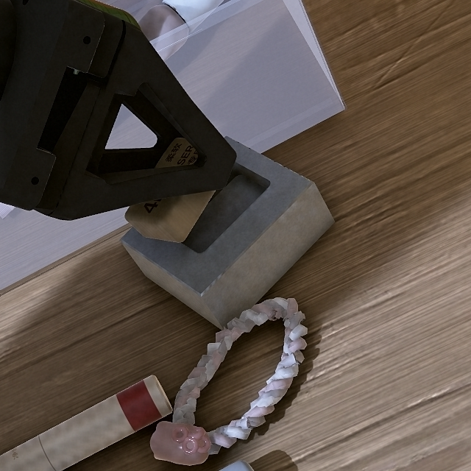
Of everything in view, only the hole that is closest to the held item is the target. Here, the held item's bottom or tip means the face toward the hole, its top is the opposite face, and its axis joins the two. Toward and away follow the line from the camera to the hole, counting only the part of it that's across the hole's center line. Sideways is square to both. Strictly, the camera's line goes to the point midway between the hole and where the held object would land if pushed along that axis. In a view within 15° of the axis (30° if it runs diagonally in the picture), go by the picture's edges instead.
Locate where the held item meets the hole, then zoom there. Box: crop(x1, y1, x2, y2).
crop(40, 80, 310, 350)
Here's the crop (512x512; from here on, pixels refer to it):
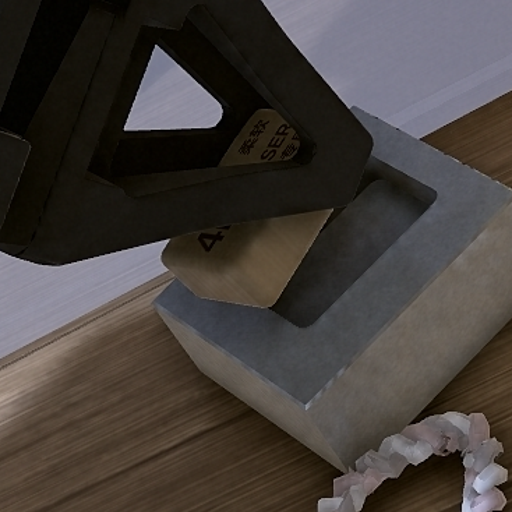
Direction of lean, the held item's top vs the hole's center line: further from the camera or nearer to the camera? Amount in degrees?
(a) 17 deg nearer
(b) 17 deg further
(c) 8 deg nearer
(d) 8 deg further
d
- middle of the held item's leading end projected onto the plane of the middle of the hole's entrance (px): (308, 264)
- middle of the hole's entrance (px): (334, 238)
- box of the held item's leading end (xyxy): [196, 147, 372, 312]
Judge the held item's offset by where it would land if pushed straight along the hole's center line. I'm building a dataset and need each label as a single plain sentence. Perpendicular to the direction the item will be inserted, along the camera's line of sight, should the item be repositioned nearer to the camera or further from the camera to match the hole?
It should be repositioned further from the camera.
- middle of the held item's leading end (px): (283, 227)
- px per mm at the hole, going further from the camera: 3.3
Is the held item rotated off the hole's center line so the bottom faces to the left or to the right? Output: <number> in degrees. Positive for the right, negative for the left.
11
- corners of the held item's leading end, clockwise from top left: (293, 147), (372, 153), (273, 312), (196, 299)
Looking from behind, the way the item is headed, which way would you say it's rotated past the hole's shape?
Counterclockwise.
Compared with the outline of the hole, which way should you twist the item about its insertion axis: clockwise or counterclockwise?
Twist it clockwise.
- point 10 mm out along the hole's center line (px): (314, 206)
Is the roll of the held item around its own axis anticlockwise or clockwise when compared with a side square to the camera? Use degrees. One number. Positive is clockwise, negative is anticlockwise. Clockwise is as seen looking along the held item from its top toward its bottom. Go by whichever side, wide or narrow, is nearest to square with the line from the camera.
-23
